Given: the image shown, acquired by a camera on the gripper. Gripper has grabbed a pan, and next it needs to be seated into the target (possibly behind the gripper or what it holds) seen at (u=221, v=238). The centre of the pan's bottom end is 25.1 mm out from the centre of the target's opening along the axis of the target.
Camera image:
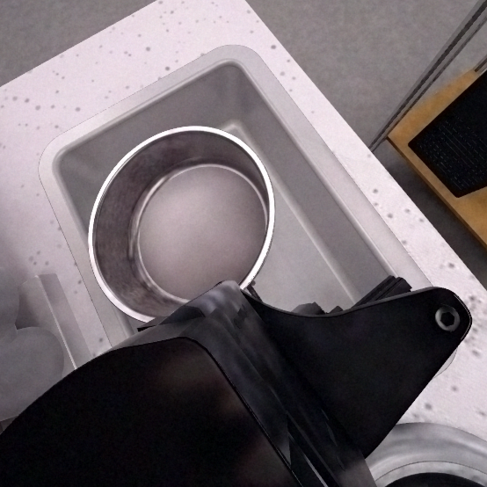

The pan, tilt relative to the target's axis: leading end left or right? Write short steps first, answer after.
Leading end at (199, 228)
20 mm back along its center line: (183, 220)
If it were straight, that would be at (190, 222)
The difference has a component of 7.5 px left
At about 1.95 px/mm, that's 7.5 / 1.95 = 3.8 mm
Its back end leans asin(3.8 / 20) = 11° that way, so its leading end points right
Answer: right
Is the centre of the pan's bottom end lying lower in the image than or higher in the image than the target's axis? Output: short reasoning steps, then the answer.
Leading end at (199, 228), target at (221, 238)
Gap along the axis ≈ 25.1 mm
Pushed straight in, it lands at (208, 234)
Its miss has a component of 3.3 px up in the image
Scale that way ≈ 1.52 px/mm
Offset = 3.3 / 1.52 = 2.2 mm
Answer: higher
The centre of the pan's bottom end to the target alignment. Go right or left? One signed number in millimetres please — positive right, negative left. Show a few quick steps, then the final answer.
Leading end at (199, 228), target at (221, 238)
Gap along the axis ≈ 25.1 mm
Pushed straight in, it lands at (208, 234)
Its miss has a component of 13.1 px left
Scale that way ≈ 1.51 px/mm
Offset = 13.1 / 1.51 = 8.7 mm
Answer: 8.7
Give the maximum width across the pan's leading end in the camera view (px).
150 px
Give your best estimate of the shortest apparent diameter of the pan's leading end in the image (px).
132 px
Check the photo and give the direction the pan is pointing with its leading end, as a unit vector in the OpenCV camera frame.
[0.26, 0.29, 0.92]
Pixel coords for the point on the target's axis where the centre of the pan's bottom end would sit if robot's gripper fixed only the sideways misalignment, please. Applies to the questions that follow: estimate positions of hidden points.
(214, 232)
